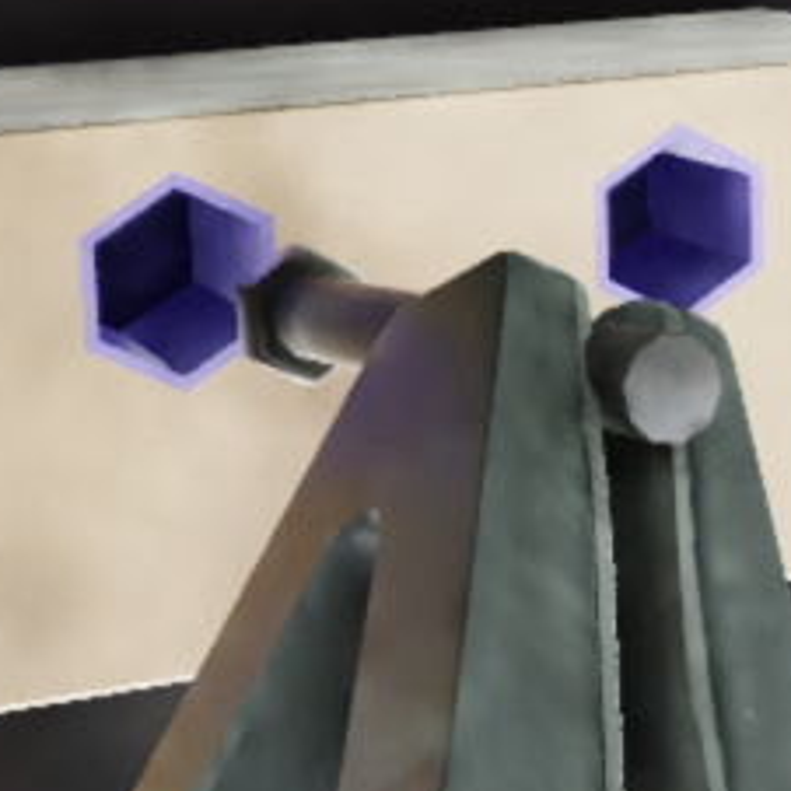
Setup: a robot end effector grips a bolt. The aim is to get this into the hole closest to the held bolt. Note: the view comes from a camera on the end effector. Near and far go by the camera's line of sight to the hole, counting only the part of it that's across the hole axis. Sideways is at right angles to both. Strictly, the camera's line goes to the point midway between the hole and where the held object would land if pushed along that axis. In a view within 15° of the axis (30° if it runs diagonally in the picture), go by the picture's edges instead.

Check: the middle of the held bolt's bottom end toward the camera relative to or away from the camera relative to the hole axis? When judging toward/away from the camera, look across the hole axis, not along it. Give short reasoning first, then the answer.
Leading end at [290, 312], hole at [180, 282]
Gap along the axis ≈ 3.2 mm
Pushed straight in, it lands at [275, 304]
Its miss has a component of 93.6 px away from the camera
Scale that way ≈ 13.84 px/mm
Offset = 93.6 / 13.84 = 6.8 mm
Answer: away
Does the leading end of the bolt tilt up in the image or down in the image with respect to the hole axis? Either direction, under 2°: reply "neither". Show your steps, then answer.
Leading end at [290, 312]
50 mm back along its center line: [644, 382]
If it were straight, that would be at [624, 488]
The difference has a component of 102.8 px up in the image
At about 20.13 px/mm, that's 102.8 / 20.13 = 5.1 mm
Its tail end leans asin(5.1 / 50) = 6° that way, so its leading end points down in the image
Answer: down
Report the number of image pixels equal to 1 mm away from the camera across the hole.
14.0
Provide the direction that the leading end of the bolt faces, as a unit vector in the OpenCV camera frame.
[-0.39, -0.04, 0.92]
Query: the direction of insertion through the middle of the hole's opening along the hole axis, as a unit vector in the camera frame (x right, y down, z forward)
[-0.37, -0.15, 0.92]
